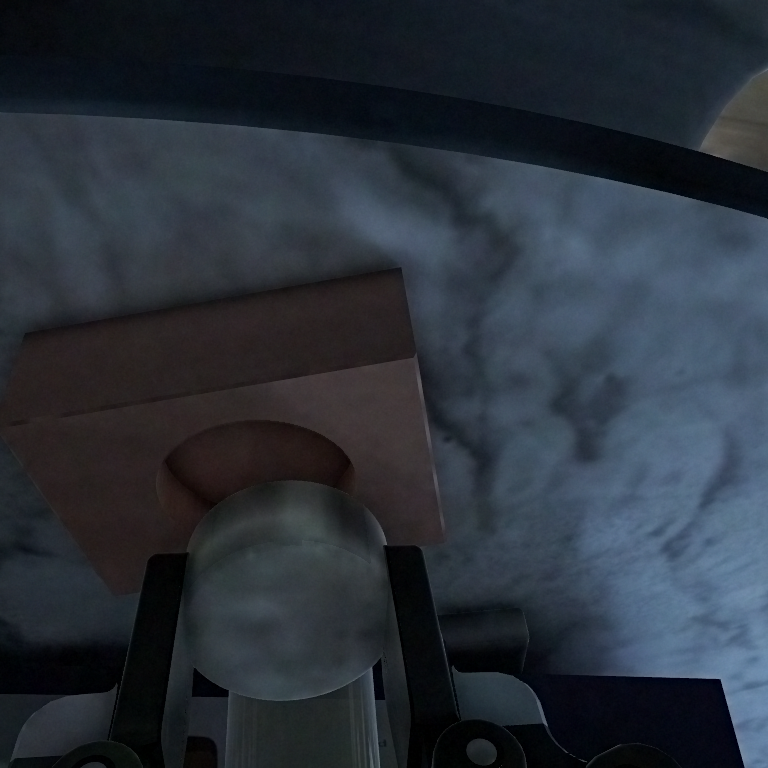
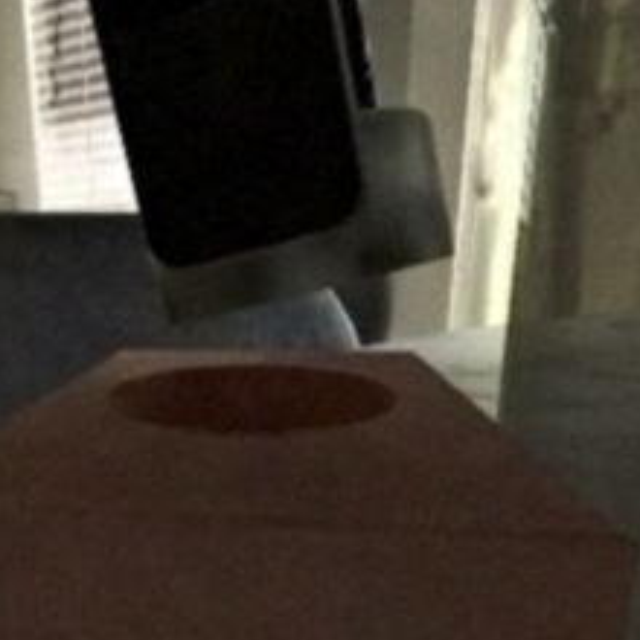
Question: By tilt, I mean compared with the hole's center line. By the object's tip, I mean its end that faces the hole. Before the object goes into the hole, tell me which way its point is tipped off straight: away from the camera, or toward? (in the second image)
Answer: Toward

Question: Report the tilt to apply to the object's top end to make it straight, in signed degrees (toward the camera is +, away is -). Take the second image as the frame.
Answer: +4°

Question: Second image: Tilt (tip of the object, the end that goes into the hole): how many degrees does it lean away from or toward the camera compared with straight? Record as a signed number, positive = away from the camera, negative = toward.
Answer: -4°

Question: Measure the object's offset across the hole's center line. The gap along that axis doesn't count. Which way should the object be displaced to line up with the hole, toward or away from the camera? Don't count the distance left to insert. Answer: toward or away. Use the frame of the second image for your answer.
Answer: toward

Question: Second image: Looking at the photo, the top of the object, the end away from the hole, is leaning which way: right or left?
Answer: left

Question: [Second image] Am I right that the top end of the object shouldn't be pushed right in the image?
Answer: No

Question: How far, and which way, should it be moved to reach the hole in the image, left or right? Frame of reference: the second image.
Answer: 7.0 mm left

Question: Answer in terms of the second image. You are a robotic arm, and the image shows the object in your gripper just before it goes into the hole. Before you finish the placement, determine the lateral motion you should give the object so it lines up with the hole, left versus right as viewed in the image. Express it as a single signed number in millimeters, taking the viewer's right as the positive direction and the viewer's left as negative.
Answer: -7.0 mm
